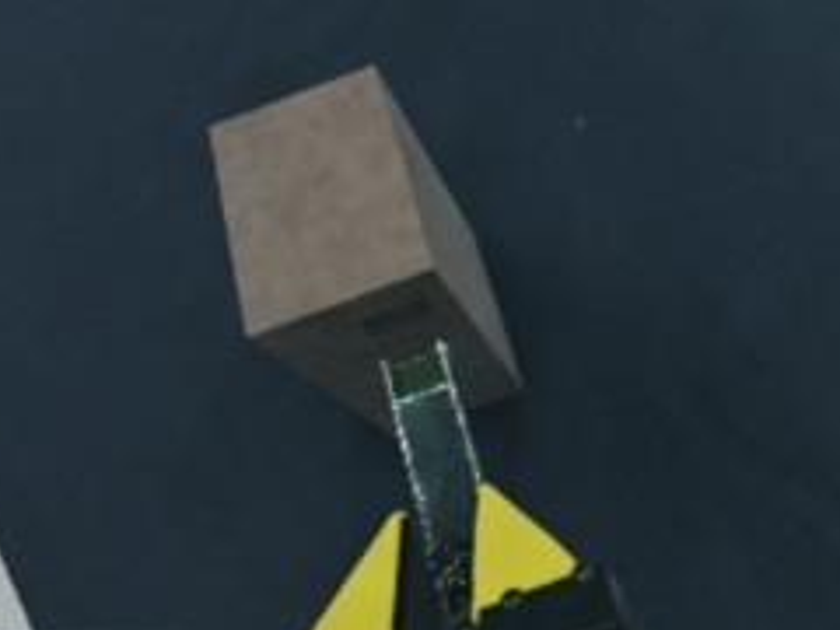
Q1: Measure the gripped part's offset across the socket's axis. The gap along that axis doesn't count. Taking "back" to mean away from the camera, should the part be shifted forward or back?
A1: back
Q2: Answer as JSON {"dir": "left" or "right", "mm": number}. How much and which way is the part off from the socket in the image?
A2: {"dir": "right", "mm": 1.5}
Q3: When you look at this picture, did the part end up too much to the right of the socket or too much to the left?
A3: right
